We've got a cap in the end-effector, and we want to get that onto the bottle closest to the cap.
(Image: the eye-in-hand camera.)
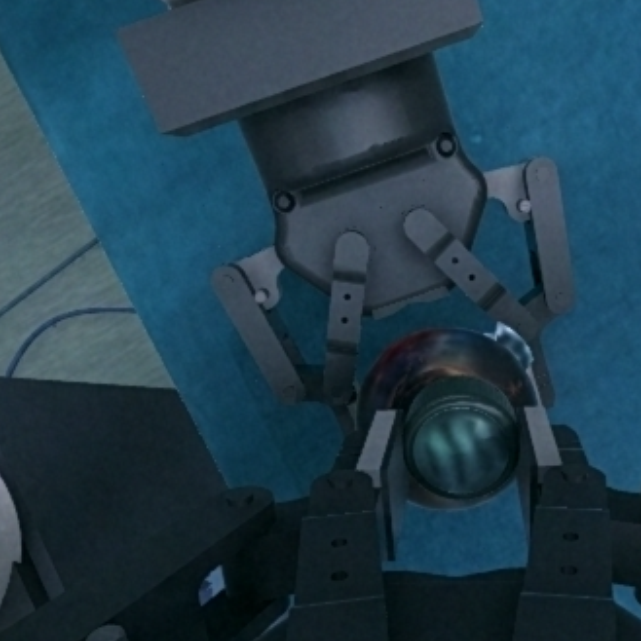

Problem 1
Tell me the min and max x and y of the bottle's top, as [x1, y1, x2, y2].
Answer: [395, 378, 484, 467]

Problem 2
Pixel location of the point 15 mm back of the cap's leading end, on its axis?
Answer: (461, 450)

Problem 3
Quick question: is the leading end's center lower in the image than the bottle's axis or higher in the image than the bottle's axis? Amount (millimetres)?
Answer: lower, 0.4 mm

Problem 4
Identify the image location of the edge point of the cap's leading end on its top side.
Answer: (461, 373)

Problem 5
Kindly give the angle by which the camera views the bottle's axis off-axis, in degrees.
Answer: 3.0 deg

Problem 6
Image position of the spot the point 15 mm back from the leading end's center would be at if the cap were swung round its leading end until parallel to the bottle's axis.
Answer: (460, 426)

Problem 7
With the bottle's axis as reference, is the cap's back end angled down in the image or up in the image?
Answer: down

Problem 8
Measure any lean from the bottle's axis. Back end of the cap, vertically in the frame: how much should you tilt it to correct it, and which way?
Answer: 22.7°, up

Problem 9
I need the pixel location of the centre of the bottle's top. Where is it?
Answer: (439, 422)

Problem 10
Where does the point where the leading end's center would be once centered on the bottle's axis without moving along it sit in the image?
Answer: (437, 423)

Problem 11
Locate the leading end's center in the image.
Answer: (461, 425)
